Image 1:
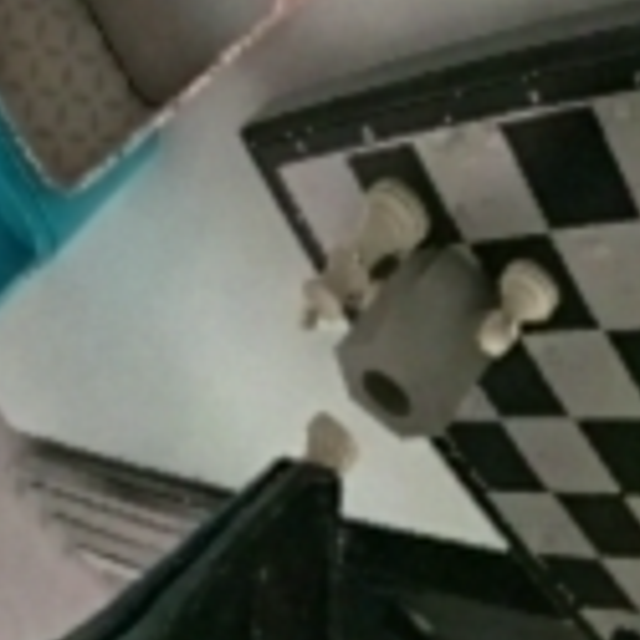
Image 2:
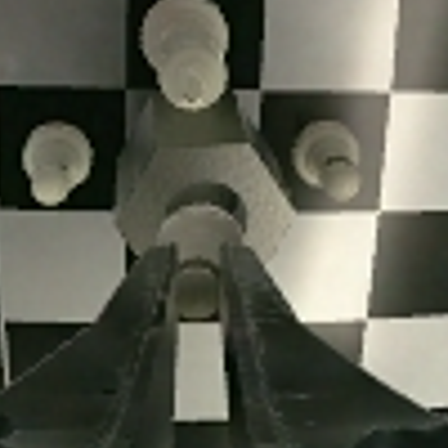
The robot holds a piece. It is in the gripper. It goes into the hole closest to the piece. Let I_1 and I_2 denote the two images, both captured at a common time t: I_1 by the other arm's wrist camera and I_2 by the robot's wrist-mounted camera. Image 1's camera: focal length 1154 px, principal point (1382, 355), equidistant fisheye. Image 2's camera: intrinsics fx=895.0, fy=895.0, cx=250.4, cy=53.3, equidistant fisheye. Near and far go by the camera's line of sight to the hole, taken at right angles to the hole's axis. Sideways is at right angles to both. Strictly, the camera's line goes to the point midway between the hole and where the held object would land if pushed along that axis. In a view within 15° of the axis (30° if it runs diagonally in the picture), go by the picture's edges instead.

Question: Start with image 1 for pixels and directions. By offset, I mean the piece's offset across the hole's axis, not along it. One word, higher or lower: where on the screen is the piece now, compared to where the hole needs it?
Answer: higher

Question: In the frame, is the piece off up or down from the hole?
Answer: up
